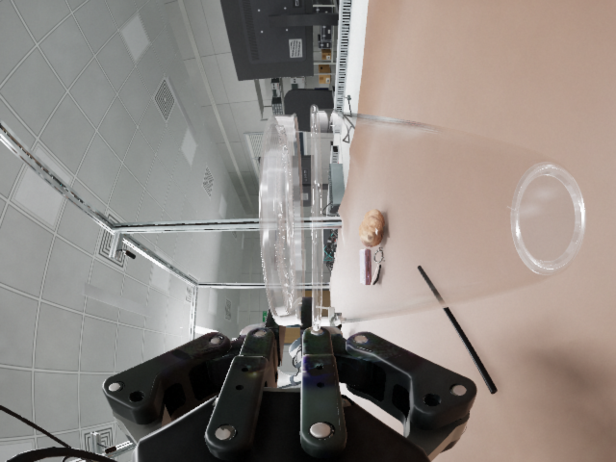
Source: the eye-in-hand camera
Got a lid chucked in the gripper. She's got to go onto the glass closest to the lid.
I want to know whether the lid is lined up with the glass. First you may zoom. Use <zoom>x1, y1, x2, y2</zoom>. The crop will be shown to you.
<zoom>100, 60, 470, 430</zoom>
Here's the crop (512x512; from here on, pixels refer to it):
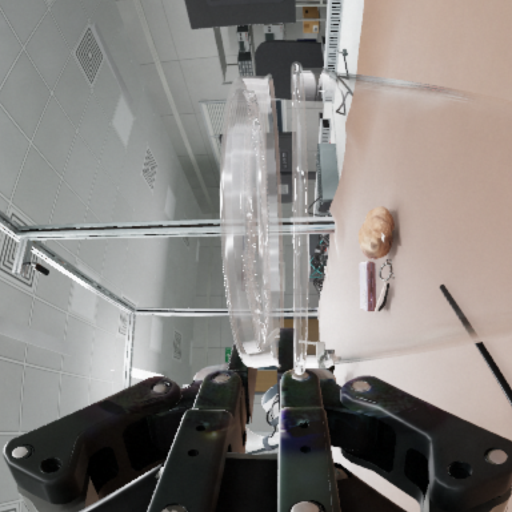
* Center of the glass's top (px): [292, 219]
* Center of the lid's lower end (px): [278, 220]
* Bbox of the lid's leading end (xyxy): [267, 73, 284, 367]
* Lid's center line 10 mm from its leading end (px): [250, 221]
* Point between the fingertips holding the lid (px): [272, 353]
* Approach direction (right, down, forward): [1.00, -0.02, -0.01]
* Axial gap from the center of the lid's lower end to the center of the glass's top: 4.8 mm
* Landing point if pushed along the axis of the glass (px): [292, 220]
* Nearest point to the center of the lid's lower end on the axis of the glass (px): [277, 219]

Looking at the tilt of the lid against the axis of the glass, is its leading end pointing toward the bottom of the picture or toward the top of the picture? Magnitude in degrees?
Up, 1°

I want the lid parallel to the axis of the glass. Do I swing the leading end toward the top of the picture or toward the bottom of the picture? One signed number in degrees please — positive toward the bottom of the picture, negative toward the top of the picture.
1
